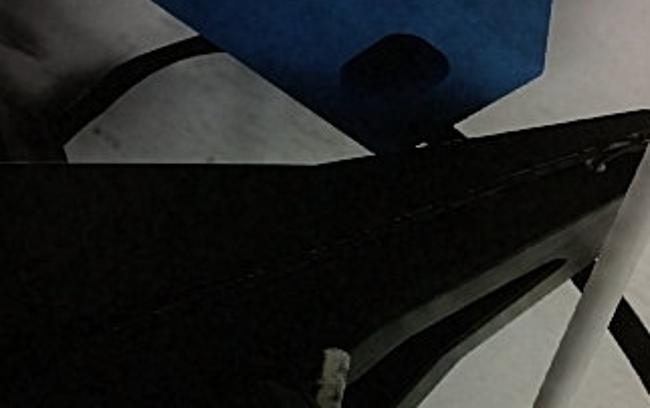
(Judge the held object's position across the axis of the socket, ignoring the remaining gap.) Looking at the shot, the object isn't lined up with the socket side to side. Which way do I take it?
Right
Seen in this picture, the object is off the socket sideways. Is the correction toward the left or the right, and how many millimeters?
Toward the right, 2 mm
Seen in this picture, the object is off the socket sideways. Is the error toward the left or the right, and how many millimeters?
Toward the left, 2 mm
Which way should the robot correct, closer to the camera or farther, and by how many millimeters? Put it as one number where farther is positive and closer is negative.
-2 mm
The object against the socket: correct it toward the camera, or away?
toward the camera
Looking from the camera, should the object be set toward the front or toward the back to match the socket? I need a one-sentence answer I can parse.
It should be set toward the front.
